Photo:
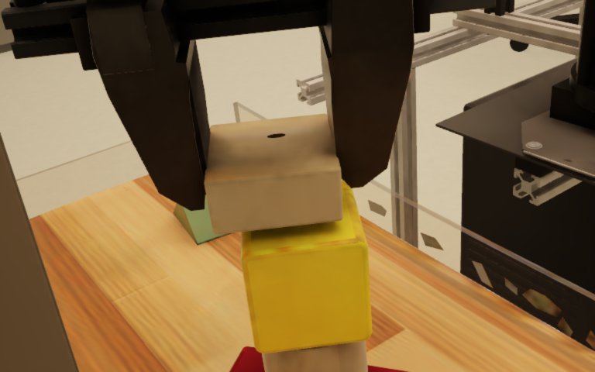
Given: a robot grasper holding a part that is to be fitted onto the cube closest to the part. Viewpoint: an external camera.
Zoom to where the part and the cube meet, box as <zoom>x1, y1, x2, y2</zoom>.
<zoom>110, 90, 360, 340</zoom>
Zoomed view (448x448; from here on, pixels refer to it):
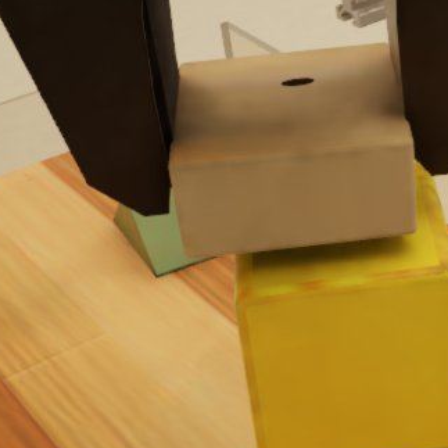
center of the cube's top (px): (339, 219)
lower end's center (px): (297, 190)
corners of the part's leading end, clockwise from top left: (193, 151), (395, 128), (418, 235), (184, 262)
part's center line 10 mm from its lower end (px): (289, 125)
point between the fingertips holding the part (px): (294, 154)
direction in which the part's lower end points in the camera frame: [0.10, 0.87, 0.49]
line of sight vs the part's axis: 59.9°
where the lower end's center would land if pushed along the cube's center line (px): (300, 211)
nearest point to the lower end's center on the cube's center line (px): (336, 198)

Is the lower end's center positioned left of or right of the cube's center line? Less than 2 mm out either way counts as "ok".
left

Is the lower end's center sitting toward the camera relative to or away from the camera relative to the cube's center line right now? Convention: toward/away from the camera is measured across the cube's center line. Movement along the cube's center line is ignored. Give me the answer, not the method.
away

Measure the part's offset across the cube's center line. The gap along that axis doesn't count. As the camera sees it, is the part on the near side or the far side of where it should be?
the far side

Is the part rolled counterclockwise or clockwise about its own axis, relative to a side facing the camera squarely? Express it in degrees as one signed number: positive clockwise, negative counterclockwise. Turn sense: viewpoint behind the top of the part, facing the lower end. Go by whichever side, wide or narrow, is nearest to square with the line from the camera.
1.7

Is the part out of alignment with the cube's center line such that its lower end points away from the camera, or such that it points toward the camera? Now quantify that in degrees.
away, 0.8°

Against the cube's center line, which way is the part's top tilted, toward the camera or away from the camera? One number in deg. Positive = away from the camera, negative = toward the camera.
-0.8
